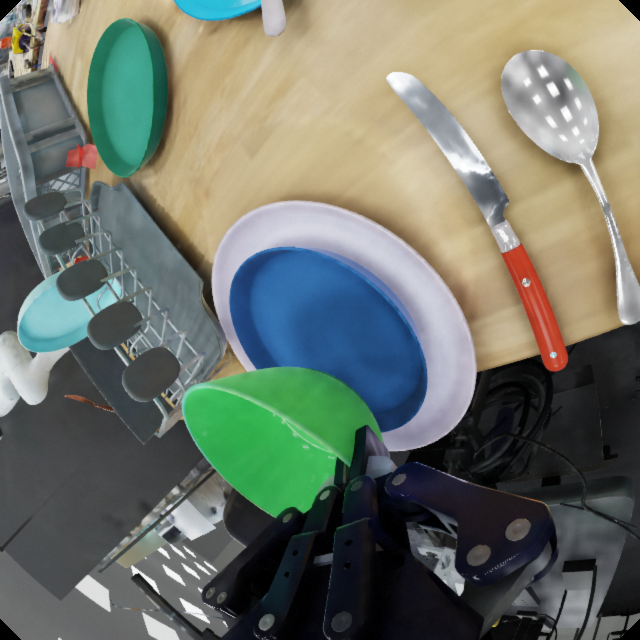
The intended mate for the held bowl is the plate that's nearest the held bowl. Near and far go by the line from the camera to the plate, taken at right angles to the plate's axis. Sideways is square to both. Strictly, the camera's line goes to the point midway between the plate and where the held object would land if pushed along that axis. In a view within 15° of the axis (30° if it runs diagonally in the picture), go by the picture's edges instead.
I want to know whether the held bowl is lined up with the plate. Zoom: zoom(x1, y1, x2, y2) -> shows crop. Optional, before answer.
zoom(160, 130, 530, 500)
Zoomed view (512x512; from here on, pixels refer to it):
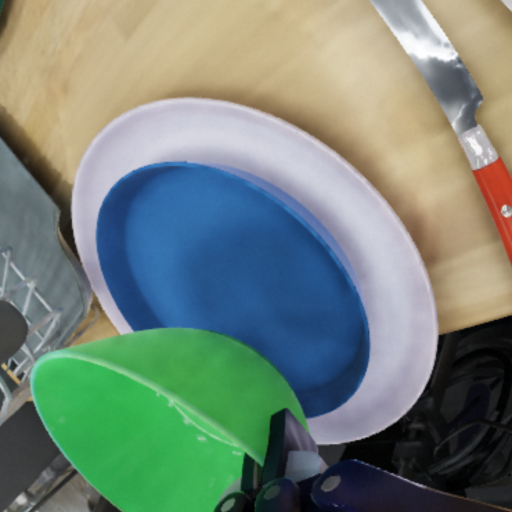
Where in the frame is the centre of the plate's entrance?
(213, 313)
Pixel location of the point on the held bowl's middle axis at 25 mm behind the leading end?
(203, 423)
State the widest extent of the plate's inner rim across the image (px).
311
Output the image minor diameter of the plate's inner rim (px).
196
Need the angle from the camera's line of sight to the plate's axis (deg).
54.2
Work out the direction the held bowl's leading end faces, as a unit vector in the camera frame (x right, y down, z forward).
[0.47, -0.46, 0.75]
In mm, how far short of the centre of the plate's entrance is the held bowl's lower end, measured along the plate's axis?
29.7 mm
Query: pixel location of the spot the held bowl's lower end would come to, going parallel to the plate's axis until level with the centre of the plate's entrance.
(250, 356)
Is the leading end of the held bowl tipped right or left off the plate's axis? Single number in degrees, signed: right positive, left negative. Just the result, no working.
-0.4
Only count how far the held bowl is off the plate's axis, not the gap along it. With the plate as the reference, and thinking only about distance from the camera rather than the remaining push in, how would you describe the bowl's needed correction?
Closer to the camera
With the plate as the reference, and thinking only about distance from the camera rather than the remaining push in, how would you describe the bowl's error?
Further from the camera than the target
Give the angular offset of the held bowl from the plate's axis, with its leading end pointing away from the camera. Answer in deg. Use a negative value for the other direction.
7.2
